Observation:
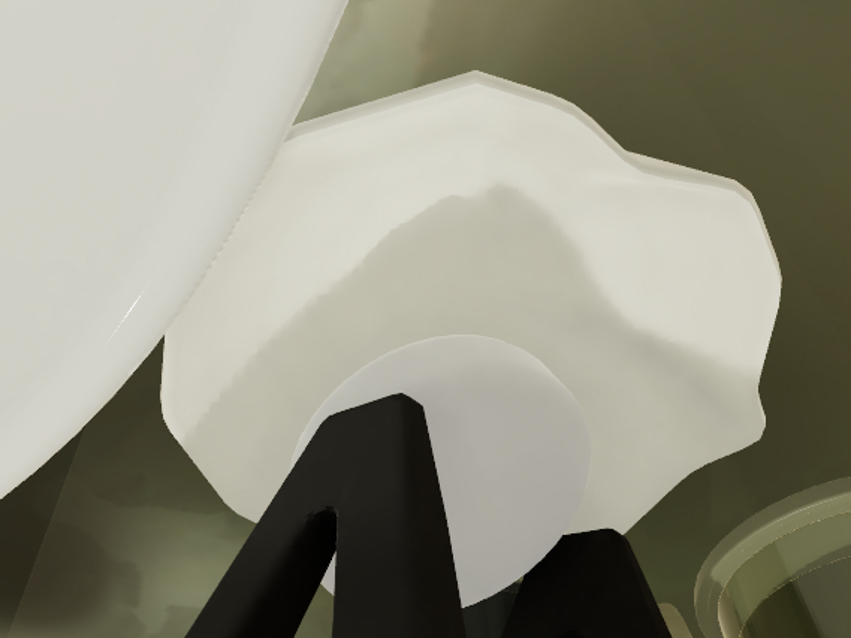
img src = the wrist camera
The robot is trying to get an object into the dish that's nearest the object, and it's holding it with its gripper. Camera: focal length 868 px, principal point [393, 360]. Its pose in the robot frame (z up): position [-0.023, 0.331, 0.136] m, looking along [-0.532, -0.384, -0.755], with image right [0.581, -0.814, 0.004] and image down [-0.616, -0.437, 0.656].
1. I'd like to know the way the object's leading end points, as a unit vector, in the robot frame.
[-0.31, 0.19, -0.93]
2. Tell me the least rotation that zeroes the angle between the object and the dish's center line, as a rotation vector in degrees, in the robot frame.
[-11, -18, 0]
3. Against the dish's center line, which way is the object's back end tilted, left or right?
Right
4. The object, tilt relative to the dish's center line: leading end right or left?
Left
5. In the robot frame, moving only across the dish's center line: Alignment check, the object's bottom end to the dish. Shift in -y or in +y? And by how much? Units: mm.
-y, 3.7 mm
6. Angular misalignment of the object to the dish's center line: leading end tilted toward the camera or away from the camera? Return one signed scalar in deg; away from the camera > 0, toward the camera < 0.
6.9
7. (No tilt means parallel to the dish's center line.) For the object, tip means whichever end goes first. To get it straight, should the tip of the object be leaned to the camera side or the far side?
Lean it 6.9° to the camera side.
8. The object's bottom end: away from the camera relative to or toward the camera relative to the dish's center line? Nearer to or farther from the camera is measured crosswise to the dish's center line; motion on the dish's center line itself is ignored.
Away
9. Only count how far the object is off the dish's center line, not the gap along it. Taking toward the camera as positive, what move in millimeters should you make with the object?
2.6 mm
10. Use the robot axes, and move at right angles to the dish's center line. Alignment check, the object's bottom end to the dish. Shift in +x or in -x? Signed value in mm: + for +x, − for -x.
6.7
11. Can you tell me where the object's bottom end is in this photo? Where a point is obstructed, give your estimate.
[426, 456]
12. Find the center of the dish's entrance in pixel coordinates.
[468, 389]
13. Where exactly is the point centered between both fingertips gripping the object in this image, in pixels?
[488, 478]
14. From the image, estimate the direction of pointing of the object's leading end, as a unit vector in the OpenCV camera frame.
[-0.34, -0.50, 0.80]
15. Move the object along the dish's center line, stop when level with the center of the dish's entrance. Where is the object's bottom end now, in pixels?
[423, 404]
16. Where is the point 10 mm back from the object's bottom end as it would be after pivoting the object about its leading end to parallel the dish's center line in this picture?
[428, 508]
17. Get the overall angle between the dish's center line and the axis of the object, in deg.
21.6°
